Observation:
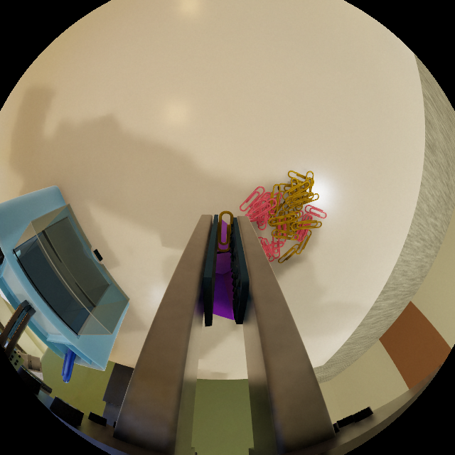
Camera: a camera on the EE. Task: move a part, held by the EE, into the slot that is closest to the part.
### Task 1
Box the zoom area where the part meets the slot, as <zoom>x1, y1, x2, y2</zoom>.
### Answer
<zoom>190, 200, 290, 300</zoom>
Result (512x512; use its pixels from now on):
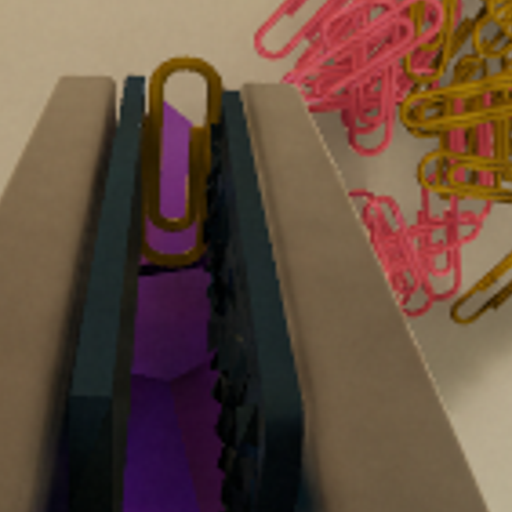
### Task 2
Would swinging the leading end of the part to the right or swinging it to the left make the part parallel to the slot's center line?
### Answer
right
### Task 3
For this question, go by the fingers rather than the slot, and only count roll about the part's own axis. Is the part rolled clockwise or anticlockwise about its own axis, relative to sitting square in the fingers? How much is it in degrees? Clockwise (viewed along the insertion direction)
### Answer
clockwise, 1 degree
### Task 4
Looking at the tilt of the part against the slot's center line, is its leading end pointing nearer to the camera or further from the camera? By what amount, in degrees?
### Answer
further, 21 degrees
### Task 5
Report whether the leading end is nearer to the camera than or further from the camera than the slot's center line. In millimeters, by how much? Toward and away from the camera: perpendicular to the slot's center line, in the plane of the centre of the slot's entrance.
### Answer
nearer, 2 mm
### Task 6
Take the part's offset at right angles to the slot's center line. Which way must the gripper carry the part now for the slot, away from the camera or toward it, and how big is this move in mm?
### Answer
Away from the camera, 2 mm.
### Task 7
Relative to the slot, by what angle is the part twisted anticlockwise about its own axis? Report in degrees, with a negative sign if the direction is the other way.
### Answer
-5
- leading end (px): (170, 264)
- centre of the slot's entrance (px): (165, 266)
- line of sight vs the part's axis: 40 degrees
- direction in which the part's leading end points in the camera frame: [-0.05, 0.75, 0.66]
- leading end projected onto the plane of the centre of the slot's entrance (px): (171, 274)
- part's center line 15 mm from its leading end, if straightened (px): (145, 145)
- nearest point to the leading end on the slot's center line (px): (164, 257)
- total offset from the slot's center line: 2 mm
